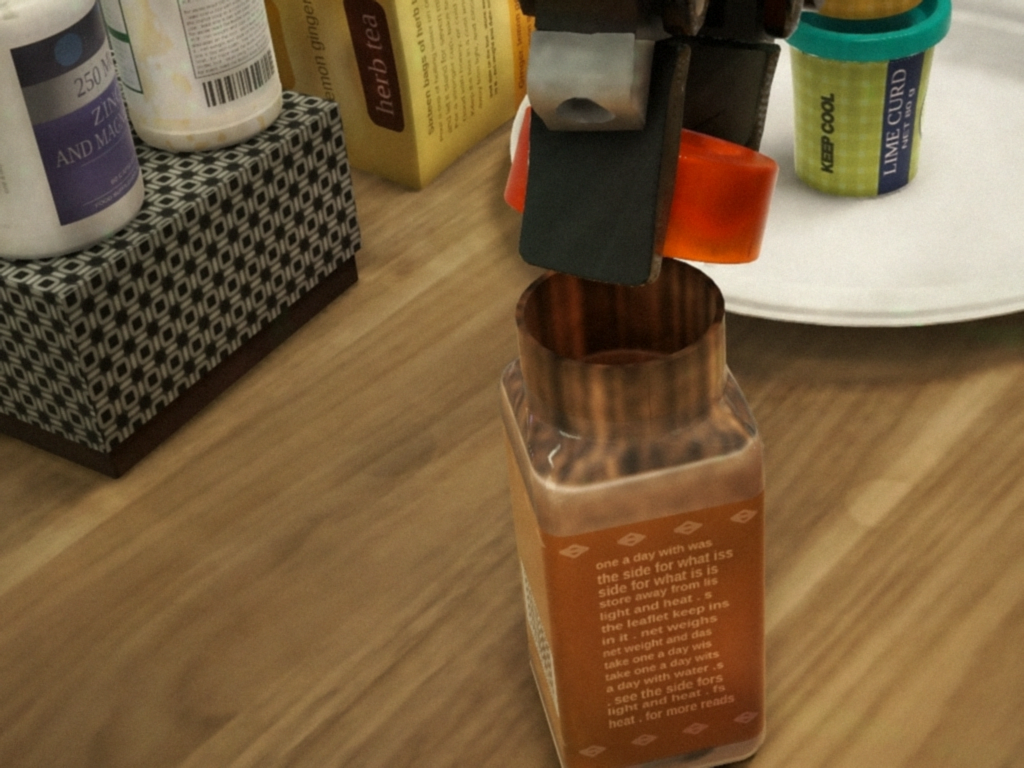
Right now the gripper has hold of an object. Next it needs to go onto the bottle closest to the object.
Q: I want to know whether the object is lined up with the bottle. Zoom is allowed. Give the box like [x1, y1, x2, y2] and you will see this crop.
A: [500, 0, 910, 410]
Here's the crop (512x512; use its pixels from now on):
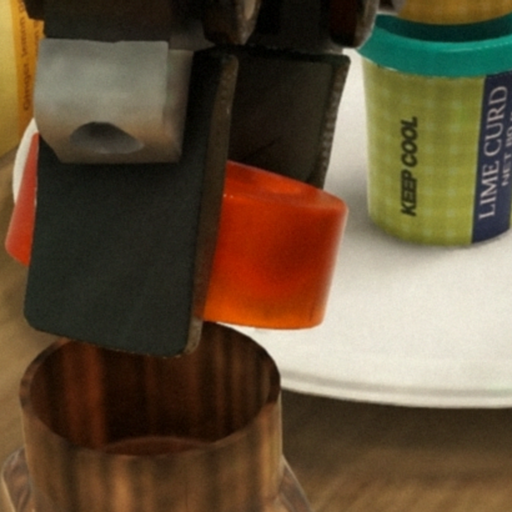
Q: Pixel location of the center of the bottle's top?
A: (148, 384)
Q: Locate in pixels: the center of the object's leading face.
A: (163, 282)
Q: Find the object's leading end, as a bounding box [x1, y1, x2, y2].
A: [4, 239, 322, 330]
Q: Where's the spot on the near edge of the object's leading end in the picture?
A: (185, 317)
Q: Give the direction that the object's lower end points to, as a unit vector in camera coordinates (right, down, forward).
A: [-0.22, 0.94, 0.27]
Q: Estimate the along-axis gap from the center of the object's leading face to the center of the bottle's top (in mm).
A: 17.7
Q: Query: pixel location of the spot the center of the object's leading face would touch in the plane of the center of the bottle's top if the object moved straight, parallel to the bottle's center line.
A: (168, 390)
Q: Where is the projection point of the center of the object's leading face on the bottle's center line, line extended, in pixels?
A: (142, 277)
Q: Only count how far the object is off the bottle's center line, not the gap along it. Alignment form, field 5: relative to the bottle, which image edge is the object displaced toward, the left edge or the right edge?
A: Right edge
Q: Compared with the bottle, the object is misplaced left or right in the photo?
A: Right
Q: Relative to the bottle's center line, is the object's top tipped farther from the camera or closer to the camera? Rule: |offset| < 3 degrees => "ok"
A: Farther
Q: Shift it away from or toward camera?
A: Away
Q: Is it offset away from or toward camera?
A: Toward
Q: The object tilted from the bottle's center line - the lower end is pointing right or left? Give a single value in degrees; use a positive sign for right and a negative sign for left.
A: -16.5
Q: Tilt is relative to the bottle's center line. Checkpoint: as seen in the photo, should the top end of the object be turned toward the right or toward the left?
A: left
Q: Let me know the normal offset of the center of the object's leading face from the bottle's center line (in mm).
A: 3.3
